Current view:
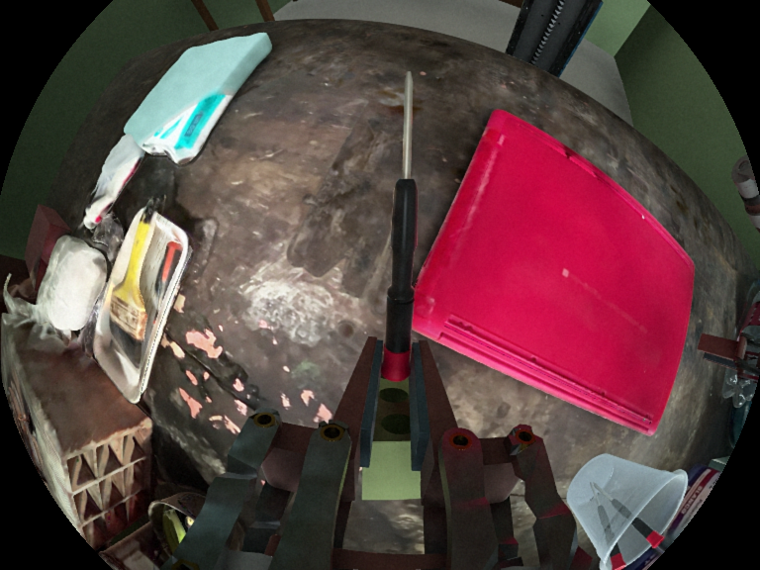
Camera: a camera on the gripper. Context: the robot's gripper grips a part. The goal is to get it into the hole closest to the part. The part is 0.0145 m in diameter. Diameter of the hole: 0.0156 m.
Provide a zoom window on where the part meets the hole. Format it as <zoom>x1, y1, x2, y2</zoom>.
<zoom>260, 270, 480, 490</zoom>
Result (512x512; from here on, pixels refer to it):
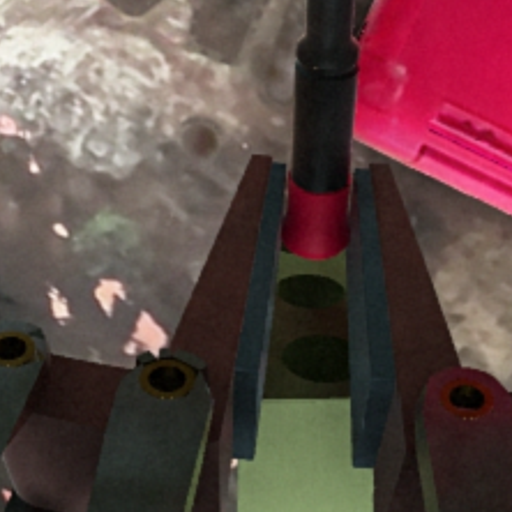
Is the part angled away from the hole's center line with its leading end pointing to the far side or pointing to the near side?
Far side
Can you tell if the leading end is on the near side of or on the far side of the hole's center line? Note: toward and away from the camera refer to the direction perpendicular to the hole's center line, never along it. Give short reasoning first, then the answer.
Leading end at (315, 236), hole at (310, 290)
Gap along the axis ≈ 17.2 mm
Pushed straight in, it lands at (309, 308)
Its miss has a component of 17.6 px to the near side
Scale that way ≈ 2.28 px/mm
Offset = 17.6 / 2.28 = 7.7 mm
Answer: Near side
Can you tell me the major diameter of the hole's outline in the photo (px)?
70
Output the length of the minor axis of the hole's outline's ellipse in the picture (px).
34
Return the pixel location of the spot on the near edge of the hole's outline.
(308, 308)
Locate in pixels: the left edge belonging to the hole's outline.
(275, 287)
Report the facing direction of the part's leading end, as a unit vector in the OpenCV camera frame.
[-0.02, 0.91, 0.42]
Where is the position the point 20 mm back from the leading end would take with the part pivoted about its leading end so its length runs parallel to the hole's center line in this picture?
(322, 142)
